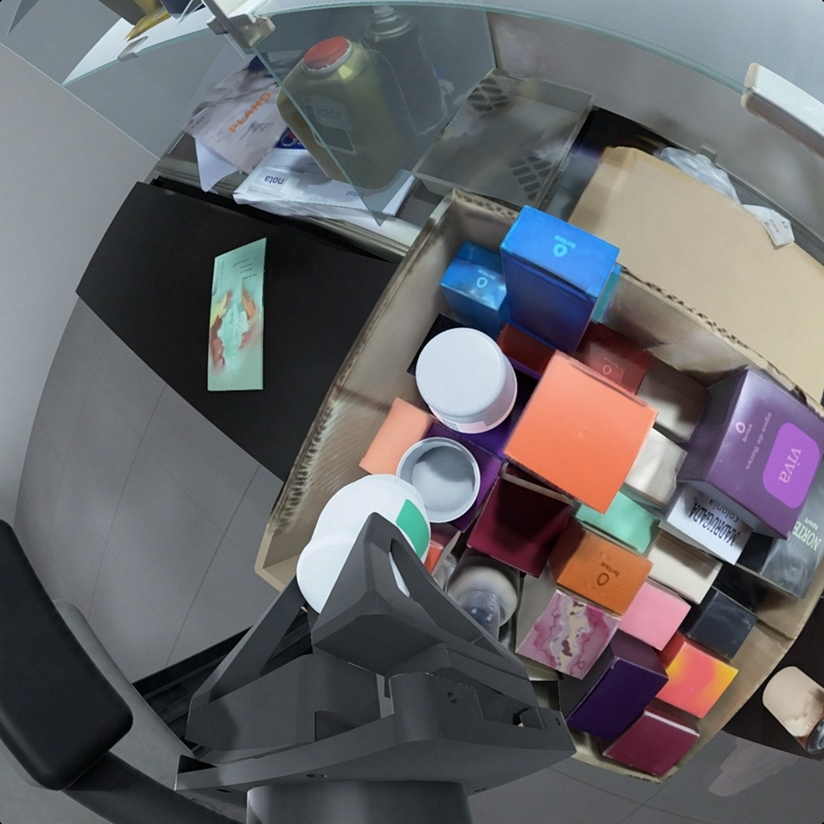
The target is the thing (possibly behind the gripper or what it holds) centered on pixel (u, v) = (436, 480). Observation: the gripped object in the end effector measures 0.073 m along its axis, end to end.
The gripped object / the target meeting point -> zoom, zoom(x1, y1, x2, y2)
zoom(320, 370, 520, 570)
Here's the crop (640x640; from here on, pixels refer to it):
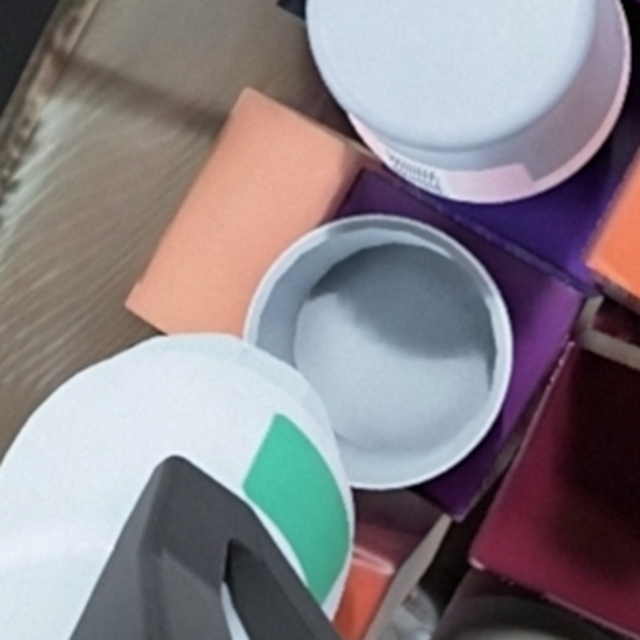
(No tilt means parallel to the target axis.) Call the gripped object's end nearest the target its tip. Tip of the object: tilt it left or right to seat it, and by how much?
Right by 7°
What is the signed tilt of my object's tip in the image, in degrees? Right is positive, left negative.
-7°
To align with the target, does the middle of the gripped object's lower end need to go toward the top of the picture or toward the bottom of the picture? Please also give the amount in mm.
Up, 16.5 mm
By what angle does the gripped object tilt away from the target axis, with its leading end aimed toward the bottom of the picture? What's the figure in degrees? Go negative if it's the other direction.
-18
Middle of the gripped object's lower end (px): (206, 455)
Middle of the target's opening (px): (373, 352)
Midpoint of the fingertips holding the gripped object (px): (80, 580)
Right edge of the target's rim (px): (497, 352)
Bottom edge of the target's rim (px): (373, 476)
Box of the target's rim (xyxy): [254, 230, 495, 476]
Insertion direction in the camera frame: [0.27, 0.12, 0.96]
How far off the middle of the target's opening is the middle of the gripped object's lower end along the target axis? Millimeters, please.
Unclear when looking along the axis: about 31 to 57 mm. A side view would settle it.
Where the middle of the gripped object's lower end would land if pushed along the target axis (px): (267, 433)
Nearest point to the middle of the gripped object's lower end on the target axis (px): (328, 362)
